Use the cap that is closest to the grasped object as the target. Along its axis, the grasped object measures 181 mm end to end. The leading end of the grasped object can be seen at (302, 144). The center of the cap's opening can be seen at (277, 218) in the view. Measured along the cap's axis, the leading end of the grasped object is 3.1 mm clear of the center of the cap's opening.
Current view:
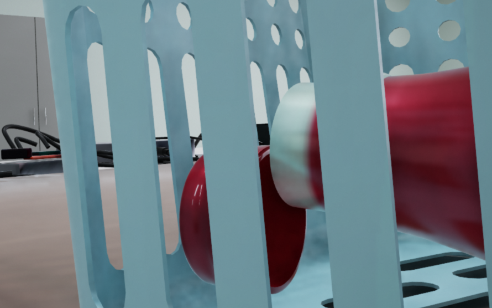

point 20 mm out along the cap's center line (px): (366, 222)
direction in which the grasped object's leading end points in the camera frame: [-0.76, -0.03, 0.65]
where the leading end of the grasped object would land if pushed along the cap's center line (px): (290, 145)
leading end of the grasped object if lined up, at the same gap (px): (290, 219)
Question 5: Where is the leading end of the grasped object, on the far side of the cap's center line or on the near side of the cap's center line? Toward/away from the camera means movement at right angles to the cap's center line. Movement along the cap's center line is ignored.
far side
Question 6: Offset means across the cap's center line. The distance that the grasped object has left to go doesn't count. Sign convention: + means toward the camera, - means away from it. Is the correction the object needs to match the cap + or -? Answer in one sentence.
The correction is +.
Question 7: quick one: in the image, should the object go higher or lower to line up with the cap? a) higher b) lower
b
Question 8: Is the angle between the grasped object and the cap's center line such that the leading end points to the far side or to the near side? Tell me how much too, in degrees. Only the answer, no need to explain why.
3 deg to the far side
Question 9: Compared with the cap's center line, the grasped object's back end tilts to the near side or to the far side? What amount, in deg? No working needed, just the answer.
3 deg to the near side
